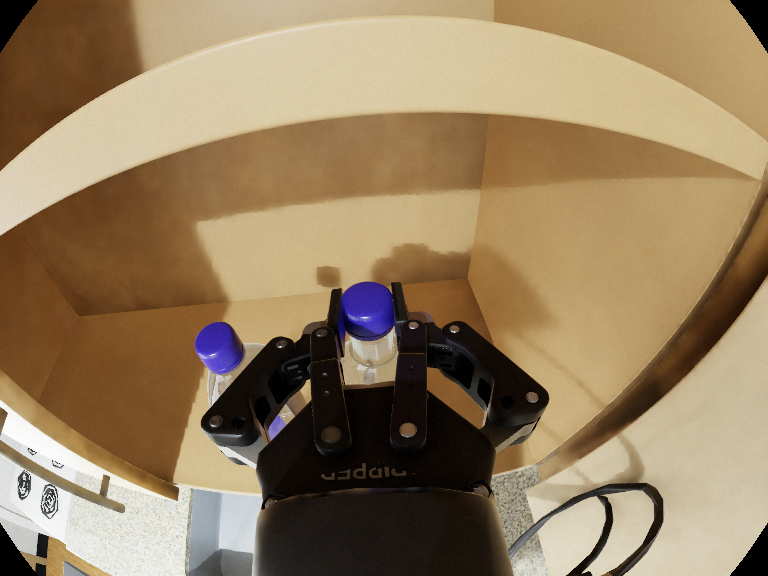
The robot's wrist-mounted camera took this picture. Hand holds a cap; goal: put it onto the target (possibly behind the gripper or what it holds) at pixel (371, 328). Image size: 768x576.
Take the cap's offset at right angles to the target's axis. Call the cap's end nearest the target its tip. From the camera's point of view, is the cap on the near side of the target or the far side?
The far side.
